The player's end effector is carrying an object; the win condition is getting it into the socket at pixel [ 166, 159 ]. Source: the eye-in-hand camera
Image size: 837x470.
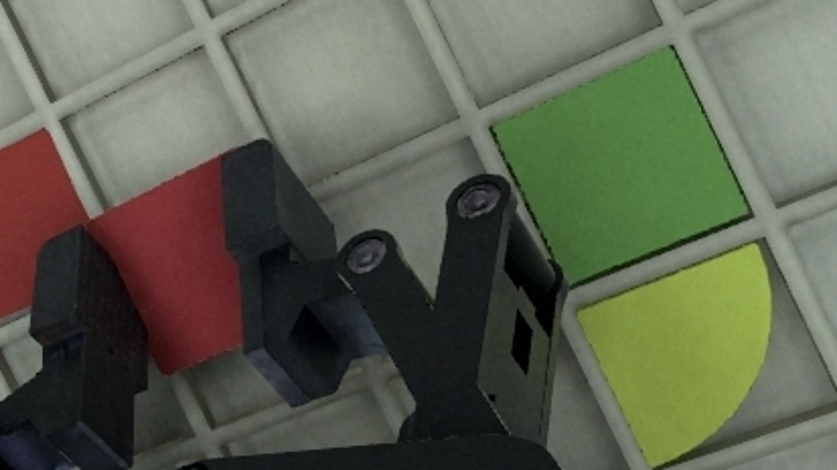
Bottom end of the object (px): (204, 260)
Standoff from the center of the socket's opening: 15 mm
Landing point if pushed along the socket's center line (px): (224, 241)
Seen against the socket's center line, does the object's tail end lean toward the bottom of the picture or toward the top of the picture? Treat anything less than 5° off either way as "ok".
ok
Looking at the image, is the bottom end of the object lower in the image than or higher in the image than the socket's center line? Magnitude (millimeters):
13 mm lower
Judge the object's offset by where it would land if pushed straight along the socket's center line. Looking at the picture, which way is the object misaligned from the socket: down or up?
Down
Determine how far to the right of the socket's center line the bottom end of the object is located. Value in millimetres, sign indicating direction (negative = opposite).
9
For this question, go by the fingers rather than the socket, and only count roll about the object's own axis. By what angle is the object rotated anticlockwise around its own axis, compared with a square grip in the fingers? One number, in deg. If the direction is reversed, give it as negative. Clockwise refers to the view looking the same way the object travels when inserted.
0.9
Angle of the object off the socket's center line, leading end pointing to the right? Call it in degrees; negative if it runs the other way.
3.4
